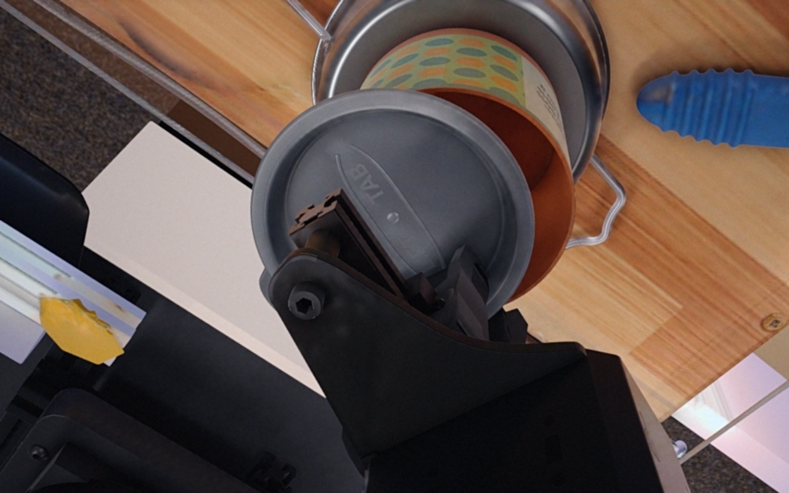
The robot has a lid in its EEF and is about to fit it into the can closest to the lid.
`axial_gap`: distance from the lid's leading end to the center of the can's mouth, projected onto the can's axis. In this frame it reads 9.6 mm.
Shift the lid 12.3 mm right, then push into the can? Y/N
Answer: No. Tilt the lid's rear end 3° right, pivoting on its leading end. Then make that move, and guide it straight in.
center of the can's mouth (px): (445, 210)
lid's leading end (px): (393, 217)
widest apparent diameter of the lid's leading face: 228 px
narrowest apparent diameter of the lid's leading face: 204 px
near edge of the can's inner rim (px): (463, 91)
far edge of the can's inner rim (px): (430, 312)
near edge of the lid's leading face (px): (406, 108)
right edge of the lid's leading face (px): (506, 234)
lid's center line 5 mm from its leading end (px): (390, 226)
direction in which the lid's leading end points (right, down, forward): [0.14, -0.46, 0.88]
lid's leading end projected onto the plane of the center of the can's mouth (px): (396, 199)
